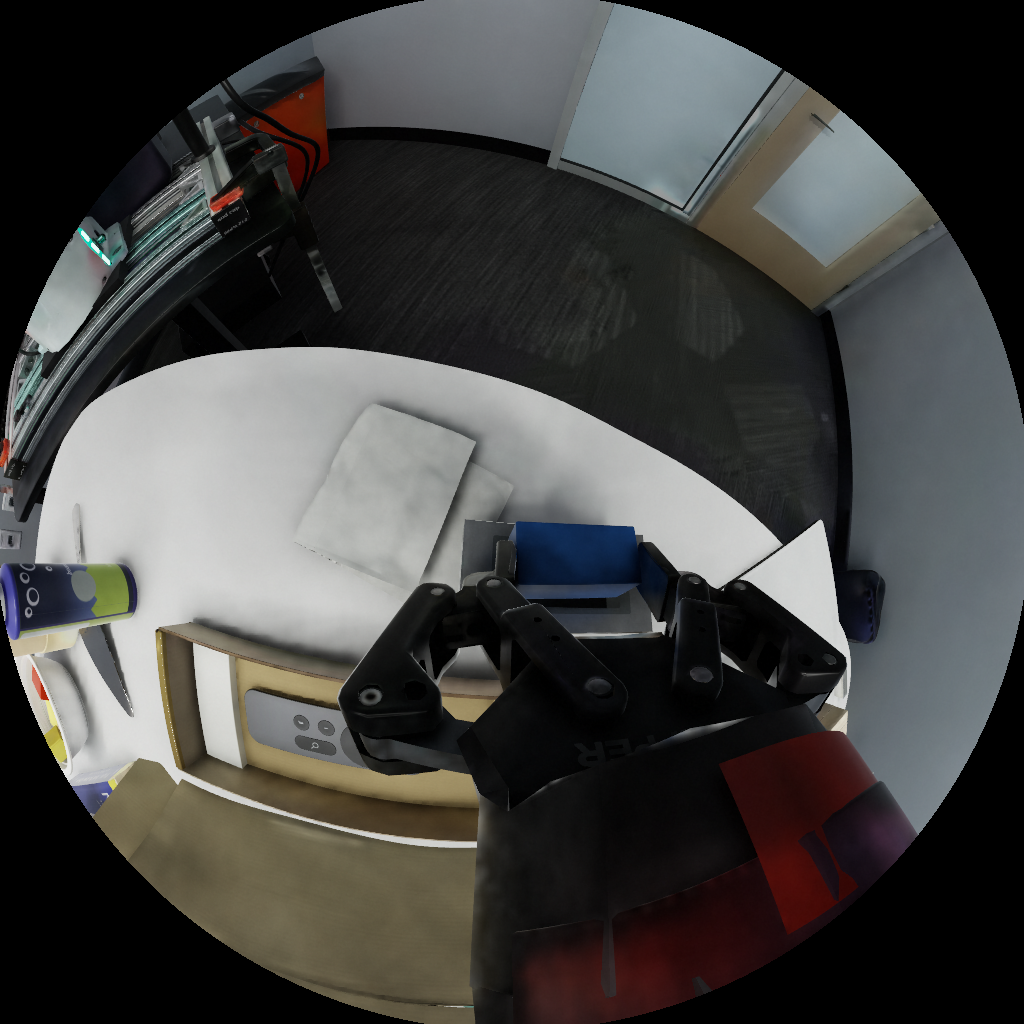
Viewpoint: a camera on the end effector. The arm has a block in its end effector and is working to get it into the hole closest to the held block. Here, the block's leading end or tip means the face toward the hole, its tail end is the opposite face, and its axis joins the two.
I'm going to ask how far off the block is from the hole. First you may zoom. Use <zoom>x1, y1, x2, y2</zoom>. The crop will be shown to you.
<zoom>480, 460, 710, 690</zoom>
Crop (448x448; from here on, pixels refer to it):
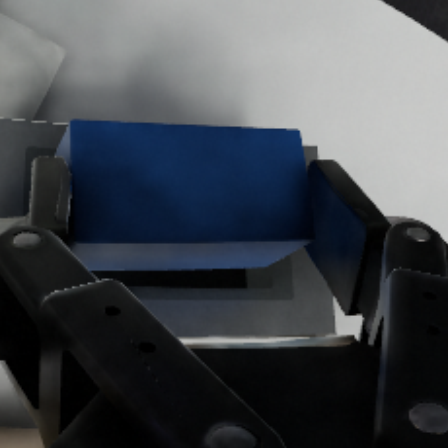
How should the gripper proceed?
Roll the block 3 deg clockwise, as seen from its tail end. Shift the block 1.7 mm right and 1.6 mm down in the image. Then push it straight in.
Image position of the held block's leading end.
(160, 217)
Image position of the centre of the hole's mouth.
(163, 226)
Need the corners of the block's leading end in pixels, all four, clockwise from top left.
(49, 163), (254, 169), (266, 267), (51, 271)
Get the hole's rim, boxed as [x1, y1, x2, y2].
[44, 159, 273, 288]
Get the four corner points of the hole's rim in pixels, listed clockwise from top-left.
(48, 159), (264, 175), (273, 288), (44, 282)
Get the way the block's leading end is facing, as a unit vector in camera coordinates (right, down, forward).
[-0.18, 0.43, 0.88]
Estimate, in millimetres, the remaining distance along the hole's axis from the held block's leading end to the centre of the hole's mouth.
2.8 mm
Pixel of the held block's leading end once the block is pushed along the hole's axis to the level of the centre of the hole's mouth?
(157, 220)
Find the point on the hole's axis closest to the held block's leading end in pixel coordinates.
(167, 223)
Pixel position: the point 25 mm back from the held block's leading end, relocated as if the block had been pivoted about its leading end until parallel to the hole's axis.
(193, 187)
